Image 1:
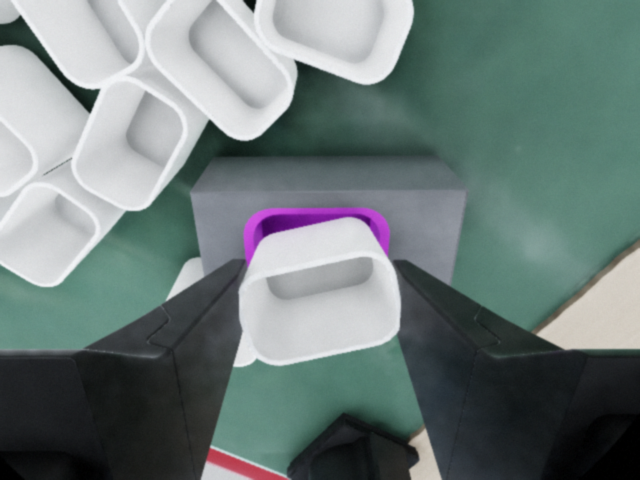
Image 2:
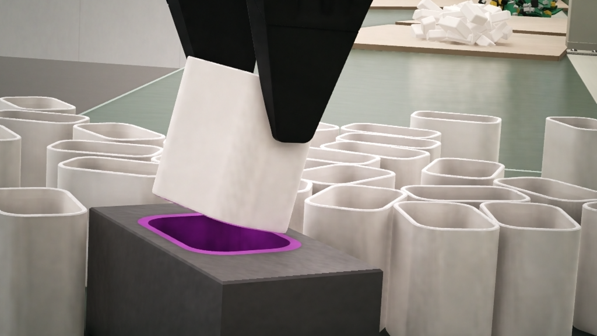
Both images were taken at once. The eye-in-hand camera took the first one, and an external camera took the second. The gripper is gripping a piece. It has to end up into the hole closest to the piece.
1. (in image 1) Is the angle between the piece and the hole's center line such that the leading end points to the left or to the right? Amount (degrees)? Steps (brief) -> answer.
Leading end at (317, 260)
30 mm back along its center line: (319, 292)
If it were straight, that would be at (318, 314)
The difference has a component of 1.0 px to the right
At about 3.41 px/mm, that's 1.0 / 3.41 = 0.3 mm
Its rear end leans asin(0.3 / 30) = 1° that way, so its leading end points to the left
=> 1° left
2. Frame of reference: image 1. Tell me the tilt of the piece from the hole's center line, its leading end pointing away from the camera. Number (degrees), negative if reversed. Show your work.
If it were straight, the piece would be seen about 32° from end-on
It's seen about 18° from end-on
Its rear end leans 32 - 18 = 14° nearer to the camera, so its leading end points further from the camera
=> 14
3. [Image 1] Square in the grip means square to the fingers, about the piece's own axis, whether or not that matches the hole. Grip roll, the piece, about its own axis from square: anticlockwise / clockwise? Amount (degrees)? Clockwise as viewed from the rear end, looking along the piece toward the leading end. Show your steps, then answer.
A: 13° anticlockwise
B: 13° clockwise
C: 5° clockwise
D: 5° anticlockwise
Across its leading end, its midline runs from (260, 273) to (374, 248)
Square in the fingers, that would run from (258, 260) to (375, 260)
So it's rolled about 13° anticlockwise
=> A
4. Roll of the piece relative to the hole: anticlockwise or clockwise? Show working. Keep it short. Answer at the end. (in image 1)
Across its leading end, its midline runs from (260, 273) to (374, 248)
Matched to the hole, that would run from (258, 261) to (375, 259)
So it's rolled about 12° anticlockwise
=> Anticlockwise
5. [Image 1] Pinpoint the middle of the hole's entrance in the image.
(316, 252)
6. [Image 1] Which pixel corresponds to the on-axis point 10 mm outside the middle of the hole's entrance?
(317, 266)
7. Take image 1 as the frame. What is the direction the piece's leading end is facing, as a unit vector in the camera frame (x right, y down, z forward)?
[-0.02, -0.26, 0.96]
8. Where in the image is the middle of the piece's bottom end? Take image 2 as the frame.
(217, 213)
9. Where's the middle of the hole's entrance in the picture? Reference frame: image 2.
(217, 232)
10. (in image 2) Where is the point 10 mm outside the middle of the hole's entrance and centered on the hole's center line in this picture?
(219, 198)
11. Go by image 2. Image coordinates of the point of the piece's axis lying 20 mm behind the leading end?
(235, 147)
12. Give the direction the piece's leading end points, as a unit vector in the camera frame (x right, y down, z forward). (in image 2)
[-0.26, 0.96, 0.06]
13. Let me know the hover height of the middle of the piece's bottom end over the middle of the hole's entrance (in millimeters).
5.7
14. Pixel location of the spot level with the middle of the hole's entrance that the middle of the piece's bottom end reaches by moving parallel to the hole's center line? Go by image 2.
(217, 232)
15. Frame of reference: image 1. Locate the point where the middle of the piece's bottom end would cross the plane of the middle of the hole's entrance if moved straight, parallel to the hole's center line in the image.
(317, 252)
